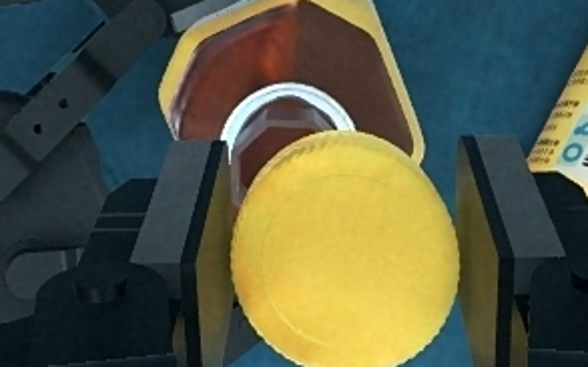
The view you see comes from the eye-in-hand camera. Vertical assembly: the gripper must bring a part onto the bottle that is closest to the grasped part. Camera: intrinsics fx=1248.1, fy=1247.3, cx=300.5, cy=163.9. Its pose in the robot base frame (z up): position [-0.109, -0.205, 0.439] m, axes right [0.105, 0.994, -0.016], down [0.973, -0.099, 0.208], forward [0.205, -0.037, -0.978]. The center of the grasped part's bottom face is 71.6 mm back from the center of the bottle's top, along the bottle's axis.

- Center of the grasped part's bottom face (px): [346, 237]
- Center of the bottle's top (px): [288, 178]
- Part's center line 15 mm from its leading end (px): [348, 255]
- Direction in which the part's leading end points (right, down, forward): [0.02, -0.09, 1.00]
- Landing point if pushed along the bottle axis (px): [338, 138]
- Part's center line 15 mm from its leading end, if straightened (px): [348, 268]
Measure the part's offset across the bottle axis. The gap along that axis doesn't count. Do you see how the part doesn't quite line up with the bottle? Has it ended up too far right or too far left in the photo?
It's ended up too far right.
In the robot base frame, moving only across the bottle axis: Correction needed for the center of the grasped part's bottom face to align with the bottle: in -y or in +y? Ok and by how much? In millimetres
-y, 11 mm
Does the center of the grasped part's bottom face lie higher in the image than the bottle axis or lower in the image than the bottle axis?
Higher
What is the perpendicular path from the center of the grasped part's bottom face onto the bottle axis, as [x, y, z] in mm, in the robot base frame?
[6.8, -10.6, 0.0]
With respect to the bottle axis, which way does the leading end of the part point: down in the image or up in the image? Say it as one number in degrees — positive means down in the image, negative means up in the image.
7
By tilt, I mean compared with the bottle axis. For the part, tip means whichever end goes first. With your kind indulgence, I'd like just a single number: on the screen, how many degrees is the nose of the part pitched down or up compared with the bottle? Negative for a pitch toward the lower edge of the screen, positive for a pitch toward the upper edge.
-7°
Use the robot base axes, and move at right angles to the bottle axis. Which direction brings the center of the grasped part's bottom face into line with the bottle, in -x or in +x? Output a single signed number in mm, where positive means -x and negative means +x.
-7
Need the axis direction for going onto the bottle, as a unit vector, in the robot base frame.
[0.00, 0.00, -1.00]
